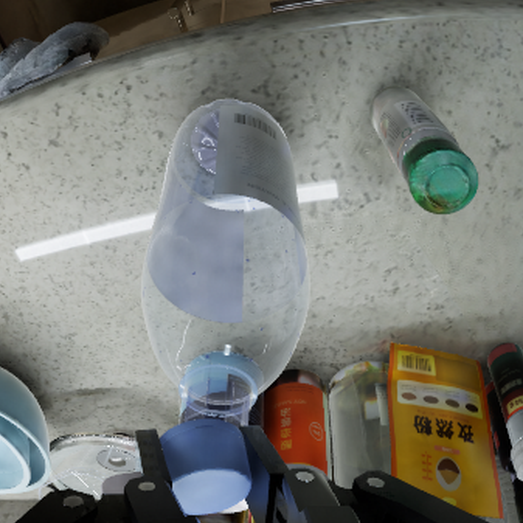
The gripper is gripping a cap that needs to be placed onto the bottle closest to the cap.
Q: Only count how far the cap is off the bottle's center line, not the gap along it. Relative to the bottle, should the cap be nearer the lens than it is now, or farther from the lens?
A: Farther
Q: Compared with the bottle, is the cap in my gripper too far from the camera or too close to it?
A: It's too close to the camera.
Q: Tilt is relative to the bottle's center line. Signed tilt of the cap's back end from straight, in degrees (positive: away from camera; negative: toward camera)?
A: -3°
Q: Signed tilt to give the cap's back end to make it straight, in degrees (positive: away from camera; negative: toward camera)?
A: +3°
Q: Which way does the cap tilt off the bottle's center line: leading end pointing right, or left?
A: left
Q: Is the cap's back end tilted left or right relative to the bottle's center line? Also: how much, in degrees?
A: 13° right
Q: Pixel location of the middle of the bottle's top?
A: x=215, y=429
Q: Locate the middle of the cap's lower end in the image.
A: x=199, y=446
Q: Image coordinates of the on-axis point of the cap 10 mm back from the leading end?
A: x=203, y=471
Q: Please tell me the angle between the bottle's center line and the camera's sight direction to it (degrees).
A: 55
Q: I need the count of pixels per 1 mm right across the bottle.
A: 2.7
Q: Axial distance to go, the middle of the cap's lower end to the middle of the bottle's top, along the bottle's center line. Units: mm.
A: 13.7 mm
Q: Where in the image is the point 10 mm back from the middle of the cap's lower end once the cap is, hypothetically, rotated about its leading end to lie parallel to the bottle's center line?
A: x=196, y=472
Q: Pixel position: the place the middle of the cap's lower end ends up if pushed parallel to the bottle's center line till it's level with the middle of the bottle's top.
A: x=203, y=413
